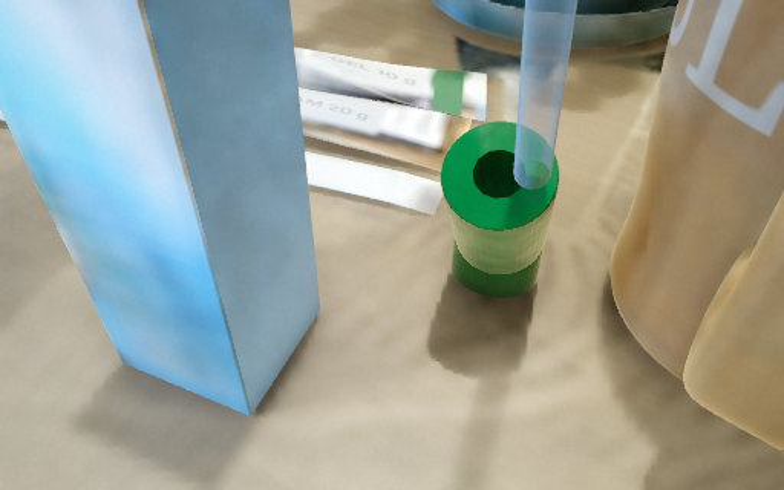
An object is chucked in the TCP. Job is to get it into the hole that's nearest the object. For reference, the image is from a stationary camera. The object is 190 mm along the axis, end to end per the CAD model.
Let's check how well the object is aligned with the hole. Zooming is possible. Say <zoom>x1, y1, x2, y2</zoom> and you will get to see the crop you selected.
<zoom>430, 70, 640, 280</zoom>
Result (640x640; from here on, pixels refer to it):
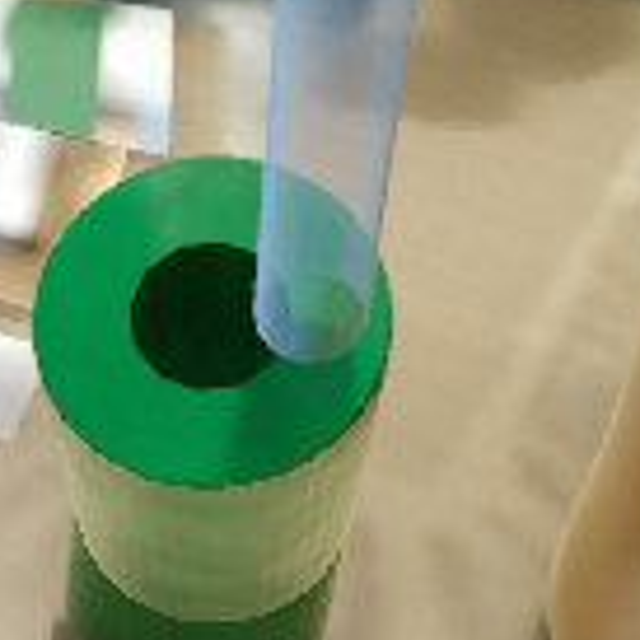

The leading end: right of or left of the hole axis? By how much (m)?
Right, 0.0072 m

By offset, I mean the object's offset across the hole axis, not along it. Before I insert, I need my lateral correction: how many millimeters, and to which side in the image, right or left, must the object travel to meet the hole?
7.2 mm, left

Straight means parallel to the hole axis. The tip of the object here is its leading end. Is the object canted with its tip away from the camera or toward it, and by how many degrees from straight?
Tip toward the camera, 14.0°

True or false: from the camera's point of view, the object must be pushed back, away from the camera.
True

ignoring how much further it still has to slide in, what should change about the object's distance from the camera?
make it farther

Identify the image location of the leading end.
(310, 317)

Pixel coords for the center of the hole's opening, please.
(209, 315)

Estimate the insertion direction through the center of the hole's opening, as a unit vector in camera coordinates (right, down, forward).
[0.17, 0.27, 0.95]

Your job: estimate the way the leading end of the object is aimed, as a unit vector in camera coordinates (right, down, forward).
[0.12, 0.49, 0.86]

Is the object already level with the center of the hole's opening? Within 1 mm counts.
No

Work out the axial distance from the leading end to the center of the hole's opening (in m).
0.0039 m

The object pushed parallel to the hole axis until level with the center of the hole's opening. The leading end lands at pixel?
(308, 337)

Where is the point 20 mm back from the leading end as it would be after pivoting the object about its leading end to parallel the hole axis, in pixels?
(323, 194)

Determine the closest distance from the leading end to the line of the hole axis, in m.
0.0073 m

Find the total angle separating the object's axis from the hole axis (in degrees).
14.1 degrees
